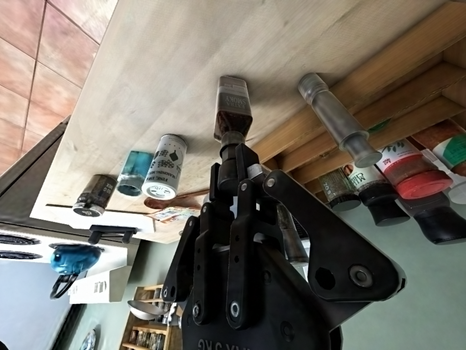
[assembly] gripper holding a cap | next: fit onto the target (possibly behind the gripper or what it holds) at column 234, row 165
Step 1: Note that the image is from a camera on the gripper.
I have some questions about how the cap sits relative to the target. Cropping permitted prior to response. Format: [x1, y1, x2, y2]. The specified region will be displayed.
[200, 130, 300, 230]
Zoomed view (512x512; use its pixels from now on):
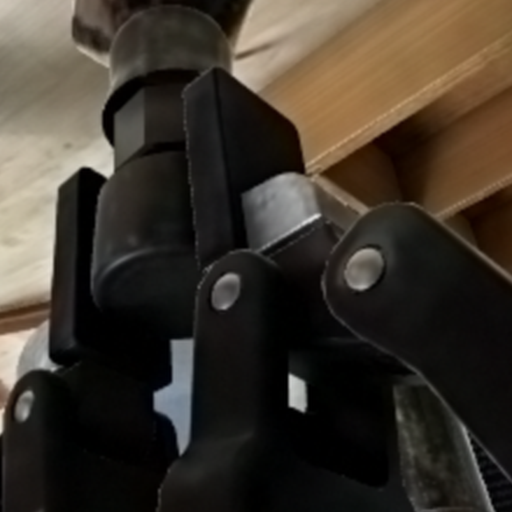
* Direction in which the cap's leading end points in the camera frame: [-0.02, -0.78, 0.62]
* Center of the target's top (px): (175, 182)
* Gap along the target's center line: 7.6 mm

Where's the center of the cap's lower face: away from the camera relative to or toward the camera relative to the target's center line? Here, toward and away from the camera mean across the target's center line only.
Toward
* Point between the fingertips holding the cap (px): (170, 154)

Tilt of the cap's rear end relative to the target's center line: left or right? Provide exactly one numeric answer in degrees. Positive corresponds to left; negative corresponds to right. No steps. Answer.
1
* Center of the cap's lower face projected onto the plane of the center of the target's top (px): (175, 172)
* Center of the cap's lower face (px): (177, 206)
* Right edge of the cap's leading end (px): (256, 202)
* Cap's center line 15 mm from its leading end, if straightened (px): (180, 279)
